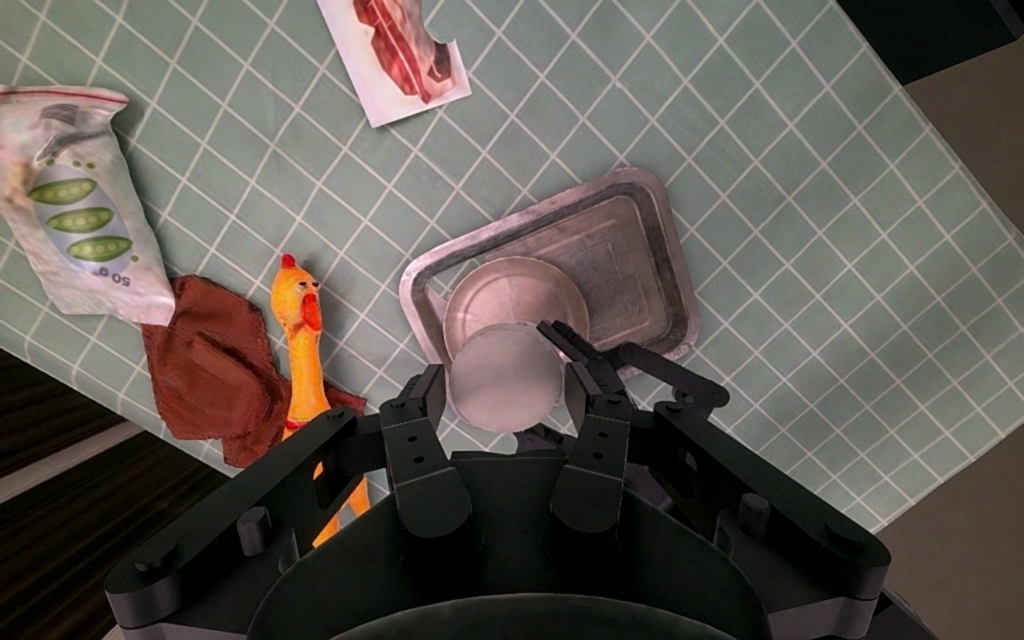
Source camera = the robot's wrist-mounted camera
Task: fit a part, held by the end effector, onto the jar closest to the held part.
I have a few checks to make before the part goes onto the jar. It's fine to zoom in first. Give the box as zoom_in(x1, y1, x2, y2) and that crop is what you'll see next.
zoom_in(400, 290, 580, 470)
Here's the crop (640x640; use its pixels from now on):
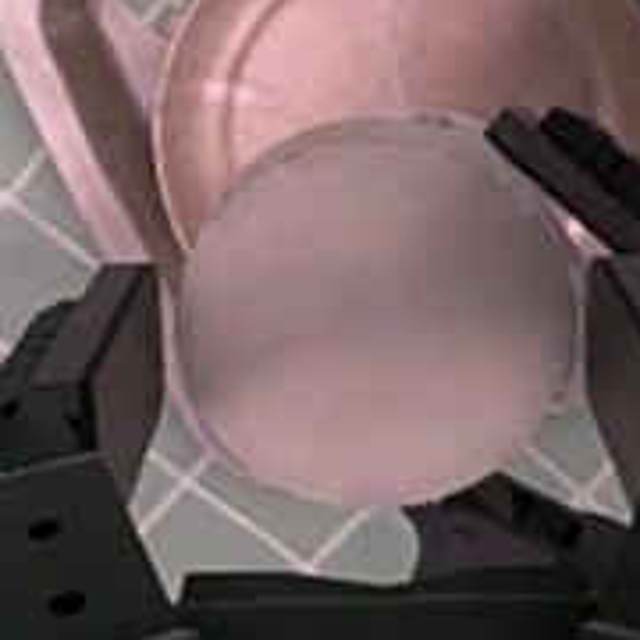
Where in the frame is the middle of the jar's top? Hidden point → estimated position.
(435, 319)
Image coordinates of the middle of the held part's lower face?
(387, 305)
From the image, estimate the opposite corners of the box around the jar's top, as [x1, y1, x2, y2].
[292, 181, 580, 447]
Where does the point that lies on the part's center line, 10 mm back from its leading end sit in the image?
(388, 335)
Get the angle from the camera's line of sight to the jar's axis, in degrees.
25 degrees
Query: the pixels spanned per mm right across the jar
6.4
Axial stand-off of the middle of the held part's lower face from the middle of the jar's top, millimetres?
15.6 mm
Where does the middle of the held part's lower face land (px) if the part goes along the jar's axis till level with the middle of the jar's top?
(387, 264)
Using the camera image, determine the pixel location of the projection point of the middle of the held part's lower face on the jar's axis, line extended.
(439, 365)
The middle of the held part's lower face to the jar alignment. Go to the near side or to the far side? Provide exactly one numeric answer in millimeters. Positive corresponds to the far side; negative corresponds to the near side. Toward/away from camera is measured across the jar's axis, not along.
9.8
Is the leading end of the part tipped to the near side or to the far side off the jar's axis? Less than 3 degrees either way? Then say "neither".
neither
